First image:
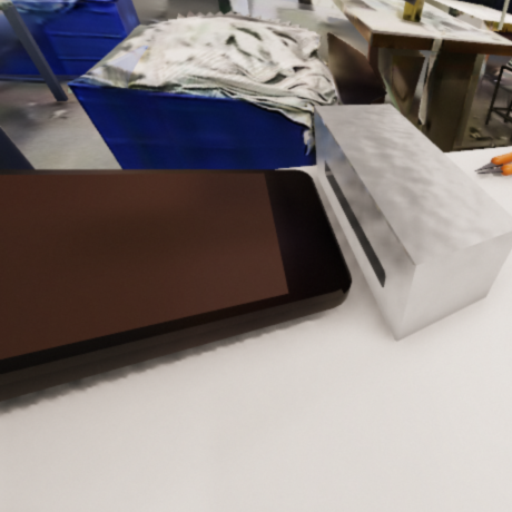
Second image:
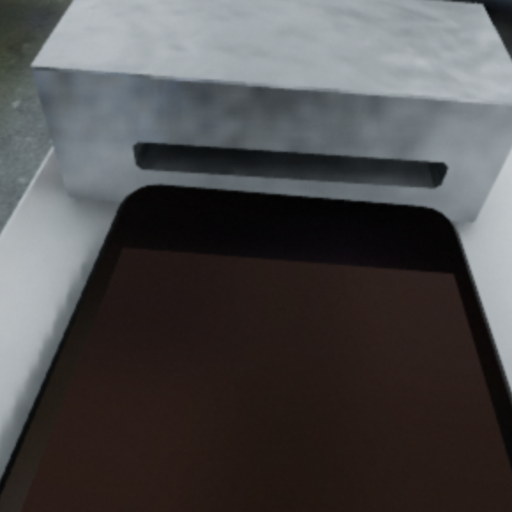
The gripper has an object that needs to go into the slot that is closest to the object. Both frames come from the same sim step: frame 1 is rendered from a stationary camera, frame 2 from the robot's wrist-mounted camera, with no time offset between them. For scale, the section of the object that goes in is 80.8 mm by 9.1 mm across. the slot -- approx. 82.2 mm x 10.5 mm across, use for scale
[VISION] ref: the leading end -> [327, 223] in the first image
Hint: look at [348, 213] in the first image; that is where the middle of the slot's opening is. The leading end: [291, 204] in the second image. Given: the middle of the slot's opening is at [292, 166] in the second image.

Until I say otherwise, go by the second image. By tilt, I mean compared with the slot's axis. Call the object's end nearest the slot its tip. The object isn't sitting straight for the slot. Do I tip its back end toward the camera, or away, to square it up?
Away

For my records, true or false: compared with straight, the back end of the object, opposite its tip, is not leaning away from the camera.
True

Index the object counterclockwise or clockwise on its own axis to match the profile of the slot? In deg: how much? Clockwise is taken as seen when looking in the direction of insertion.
0.3° counterclockwise

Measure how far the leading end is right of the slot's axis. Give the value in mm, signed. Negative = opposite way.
0

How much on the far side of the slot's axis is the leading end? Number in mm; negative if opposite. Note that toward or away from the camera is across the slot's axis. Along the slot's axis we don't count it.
+4
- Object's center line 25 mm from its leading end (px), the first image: [265, 230]
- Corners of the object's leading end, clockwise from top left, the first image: [311, 171], [355, 281], [351, 296], [309, 185]
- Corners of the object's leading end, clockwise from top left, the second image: [144, 178], [437, 203], [429, 229], [145, 205]
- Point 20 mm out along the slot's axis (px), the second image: [291, 230]
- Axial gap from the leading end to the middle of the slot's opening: 10 mm
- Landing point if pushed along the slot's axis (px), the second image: [291, 175]
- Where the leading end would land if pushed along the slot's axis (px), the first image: [348, 218]

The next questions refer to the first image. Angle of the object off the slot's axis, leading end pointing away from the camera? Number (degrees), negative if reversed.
+5.2

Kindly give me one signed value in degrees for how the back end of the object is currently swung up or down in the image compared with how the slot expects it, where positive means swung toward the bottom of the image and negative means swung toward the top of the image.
-7.3°

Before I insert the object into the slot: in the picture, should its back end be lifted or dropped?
Dropped
